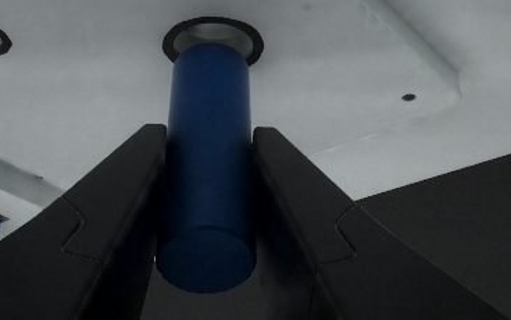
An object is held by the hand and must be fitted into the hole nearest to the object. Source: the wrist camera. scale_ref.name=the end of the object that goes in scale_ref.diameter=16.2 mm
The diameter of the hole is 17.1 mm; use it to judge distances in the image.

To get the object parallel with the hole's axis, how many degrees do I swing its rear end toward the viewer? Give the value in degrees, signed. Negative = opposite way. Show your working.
If it were straight, the object would be seen about 57° from end-on
It's seen about 38° from end-on
Its rear end leans 57 - 38 = 19° toward the viewer, so its leading end points away from the viewer
Answer: -19

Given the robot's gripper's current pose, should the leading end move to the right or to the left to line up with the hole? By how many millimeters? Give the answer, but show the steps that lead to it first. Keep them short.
Leading end at [210, 72], hole at [213, 46]
Gap along the axis ≈ 6.4 mm
Pushed straight in, it lands at [211, 46]
Its miss has a component of 1.6 px to the left
Scale that way ≈ 4.64 px/mm
Offset = 1.6 / 4.64 = 0.3 mm
Answer: 0.3 mm right

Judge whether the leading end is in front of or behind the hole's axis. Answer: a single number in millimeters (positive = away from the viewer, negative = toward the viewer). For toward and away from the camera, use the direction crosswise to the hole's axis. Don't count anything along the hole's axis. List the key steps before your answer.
Leading end at [210, 72], hole at [213, 46]
Gap along the axis ≈ 6.4 mm
Pushed straight in, it lands at [211, 46]
Its miss has a component of 0.4 px away from the viewer
Scale that way ≈ 2.63 px/mm
Offset = 0.4 / 2.63 = 0.2 mm
Answer: 0.2

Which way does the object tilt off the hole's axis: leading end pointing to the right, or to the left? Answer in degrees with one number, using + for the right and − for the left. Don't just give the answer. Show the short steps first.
Leading end at [210, 72]
30 mm back along its center line: [208, 174]
If it were straight, that would be at [206, 207]
The difference has a component of 0.9 px to the right
At about 5.45 px/mm, that's 0.9 / 5.45 = 0.2 mm
Its rear end leans asin(0.2 / 30) = 0° that way
Answer: 0

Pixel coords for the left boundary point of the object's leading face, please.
[172, 71]

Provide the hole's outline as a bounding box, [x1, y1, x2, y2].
[173, 23, 253, 68]

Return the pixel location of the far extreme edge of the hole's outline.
[212, 68]
